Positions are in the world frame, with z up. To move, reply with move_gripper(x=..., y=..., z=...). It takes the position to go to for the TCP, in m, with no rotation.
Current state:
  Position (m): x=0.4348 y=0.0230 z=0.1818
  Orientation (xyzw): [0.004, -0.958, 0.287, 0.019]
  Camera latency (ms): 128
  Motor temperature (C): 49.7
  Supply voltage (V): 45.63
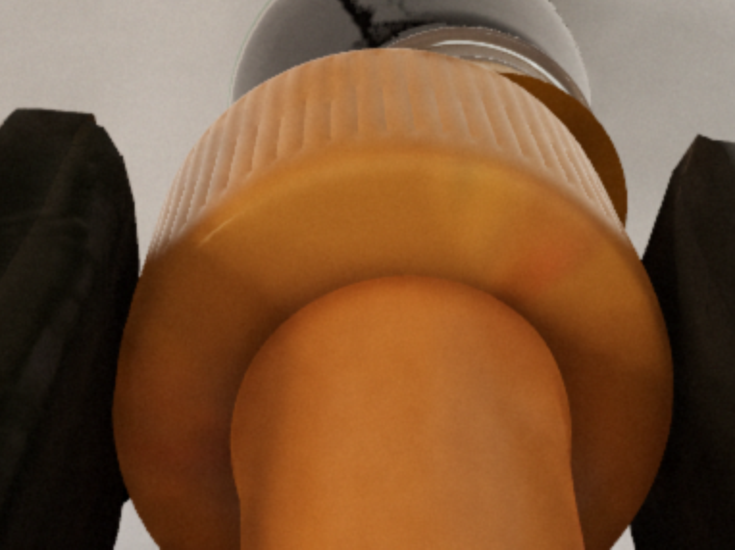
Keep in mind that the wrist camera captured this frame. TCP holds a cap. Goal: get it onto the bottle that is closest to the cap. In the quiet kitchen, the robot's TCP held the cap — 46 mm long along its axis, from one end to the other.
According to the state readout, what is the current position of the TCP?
x=0.4348 y=0.0230 z=0.1818
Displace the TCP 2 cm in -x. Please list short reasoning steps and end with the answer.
Now at x=0.4348 y=0.0230 z=0.1818
Move by x=-0.0200 y=0.0000 z=0.0000
x: 0.4348 - 0.0200 = 0.4148
y: 0.0230 + 0.0000 = 0.0230
z: 0.1818 + 0.0000 = 0.1818
Final answer: move_gripper(x=0.4148, y=0.0230, z=0.1818)
